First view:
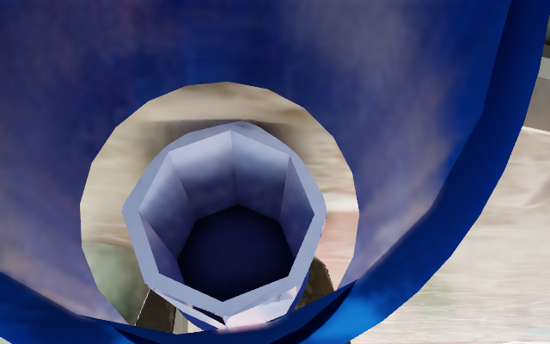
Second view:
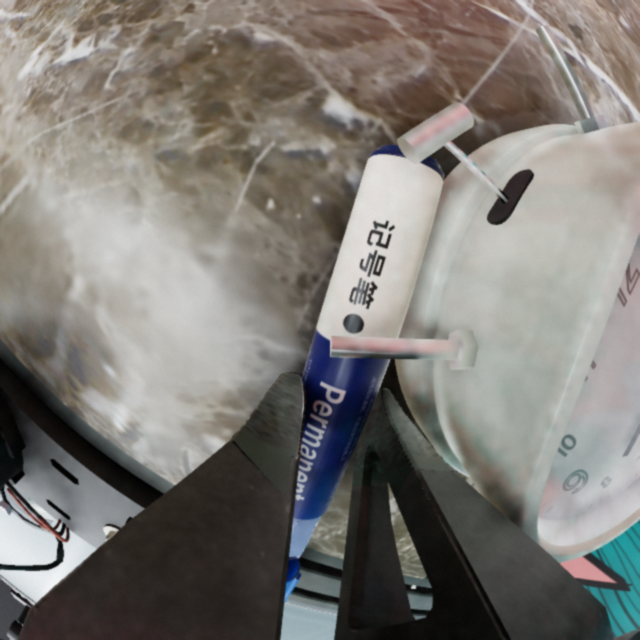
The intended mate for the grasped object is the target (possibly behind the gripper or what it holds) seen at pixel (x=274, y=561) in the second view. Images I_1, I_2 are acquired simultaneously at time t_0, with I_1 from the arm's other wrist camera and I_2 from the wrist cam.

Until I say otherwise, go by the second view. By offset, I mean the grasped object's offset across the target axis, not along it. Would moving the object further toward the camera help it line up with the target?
Yes
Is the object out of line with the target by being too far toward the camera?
No
